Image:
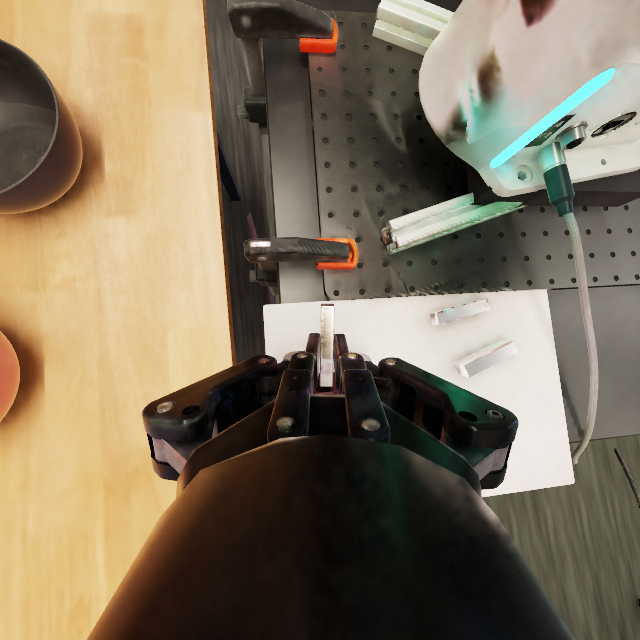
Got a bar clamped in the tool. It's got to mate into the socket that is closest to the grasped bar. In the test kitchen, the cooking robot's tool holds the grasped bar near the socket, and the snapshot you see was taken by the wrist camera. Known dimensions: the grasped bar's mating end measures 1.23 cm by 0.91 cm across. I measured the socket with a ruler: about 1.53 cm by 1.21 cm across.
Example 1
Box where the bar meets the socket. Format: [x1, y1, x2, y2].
[270, 320, 370, 420]
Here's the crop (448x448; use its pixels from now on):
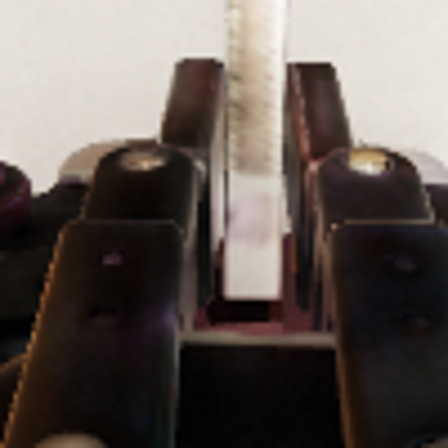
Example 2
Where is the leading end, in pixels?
(251, 285)
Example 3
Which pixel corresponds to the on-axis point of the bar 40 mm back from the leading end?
(255, 42)
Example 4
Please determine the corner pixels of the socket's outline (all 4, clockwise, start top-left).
(198, 267), (270, 262), (286, 320), (209, 326)
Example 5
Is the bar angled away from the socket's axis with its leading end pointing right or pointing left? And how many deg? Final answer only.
0°
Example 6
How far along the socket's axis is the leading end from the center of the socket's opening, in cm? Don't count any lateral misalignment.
0.1 cm
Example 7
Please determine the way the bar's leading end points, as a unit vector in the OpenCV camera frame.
[-0.01, 0.98, 0.20]
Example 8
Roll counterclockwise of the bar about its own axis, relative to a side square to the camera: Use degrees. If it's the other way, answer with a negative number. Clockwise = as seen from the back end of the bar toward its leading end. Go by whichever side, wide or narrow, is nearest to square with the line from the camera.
1
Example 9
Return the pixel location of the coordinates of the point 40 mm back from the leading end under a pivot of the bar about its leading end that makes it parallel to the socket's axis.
(254, 58)
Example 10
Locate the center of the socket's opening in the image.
(241, 293)
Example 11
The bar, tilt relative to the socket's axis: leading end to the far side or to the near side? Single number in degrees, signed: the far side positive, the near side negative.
-11
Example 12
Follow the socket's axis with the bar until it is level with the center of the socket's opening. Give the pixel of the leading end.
(251, 292)
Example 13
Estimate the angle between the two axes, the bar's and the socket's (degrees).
11°
